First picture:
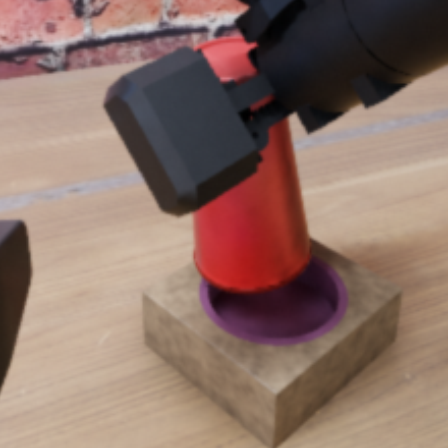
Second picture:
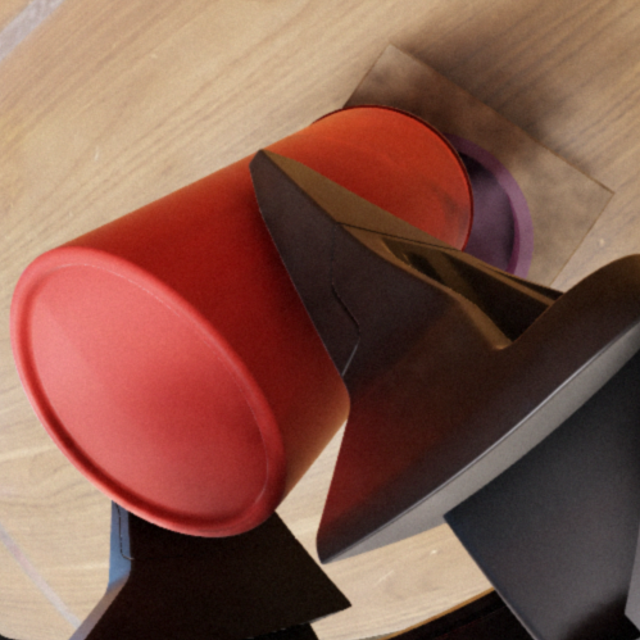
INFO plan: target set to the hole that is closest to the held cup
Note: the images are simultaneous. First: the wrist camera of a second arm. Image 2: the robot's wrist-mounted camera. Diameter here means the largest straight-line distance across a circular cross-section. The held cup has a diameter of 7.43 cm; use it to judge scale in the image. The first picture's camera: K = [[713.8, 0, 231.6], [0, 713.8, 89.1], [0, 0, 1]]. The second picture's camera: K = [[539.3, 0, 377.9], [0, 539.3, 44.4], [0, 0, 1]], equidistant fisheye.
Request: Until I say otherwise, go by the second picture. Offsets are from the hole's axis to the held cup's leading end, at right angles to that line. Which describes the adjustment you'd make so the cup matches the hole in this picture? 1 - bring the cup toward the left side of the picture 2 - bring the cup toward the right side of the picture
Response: 2

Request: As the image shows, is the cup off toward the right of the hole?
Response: No

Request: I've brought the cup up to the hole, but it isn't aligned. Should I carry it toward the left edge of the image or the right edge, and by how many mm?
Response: The right edge, 15.6 mm

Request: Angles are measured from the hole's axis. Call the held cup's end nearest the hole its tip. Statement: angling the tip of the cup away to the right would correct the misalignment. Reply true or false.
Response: false

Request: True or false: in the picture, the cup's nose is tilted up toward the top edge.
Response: True

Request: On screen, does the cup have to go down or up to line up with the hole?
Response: Down

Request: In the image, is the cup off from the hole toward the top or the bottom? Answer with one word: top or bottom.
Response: top

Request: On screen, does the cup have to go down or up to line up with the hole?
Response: Down
